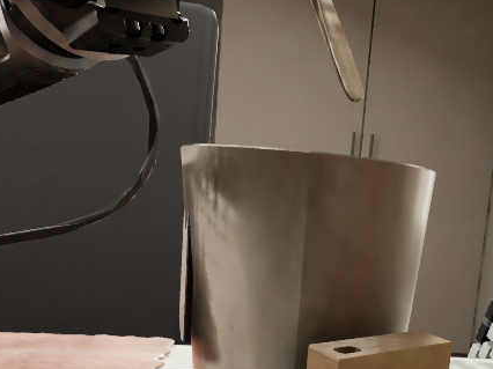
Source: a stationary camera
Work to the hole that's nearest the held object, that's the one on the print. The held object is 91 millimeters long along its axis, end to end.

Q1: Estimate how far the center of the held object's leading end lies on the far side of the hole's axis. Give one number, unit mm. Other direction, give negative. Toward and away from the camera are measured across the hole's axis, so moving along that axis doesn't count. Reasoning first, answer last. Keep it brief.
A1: Lower end at (357,100), hole at (347,349)
Gap along the axis ≈ 65.4 mm
Pushed straight in, it lands at (334,347)
Its miss has a component of 1.2 px farther from the camera
Scale that way ≈ 1.09 px/mm
Offset = 1.2 / 1.09 = 1.1 mm
Answer: +1.1
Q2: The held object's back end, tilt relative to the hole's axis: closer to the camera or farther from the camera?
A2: Farther
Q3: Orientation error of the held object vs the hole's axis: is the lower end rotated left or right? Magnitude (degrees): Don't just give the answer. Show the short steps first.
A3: Lower end at (357,100)
20 mm back along its center line: (332,30)
If it were straight, that would be at (365,18)
The difference has a component of 32.5 px left
At about 3.92 px/mm, that's 32.5 / 3.92 = 8.3 mm
Its back end leans asin(8.3 / 20) = 25° that way, so its lower end points right
Answer: Right, 25°
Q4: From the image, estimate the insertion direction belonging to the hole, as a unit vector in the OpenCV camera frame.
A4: [-0.10, 0.99, 0.13]
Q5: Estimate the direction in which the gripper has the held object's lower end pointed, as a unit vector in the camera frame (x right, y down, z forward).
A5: [0.33, 0.94, -0.11]
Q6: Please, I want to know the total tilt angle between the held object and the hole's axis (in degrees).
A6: 28°
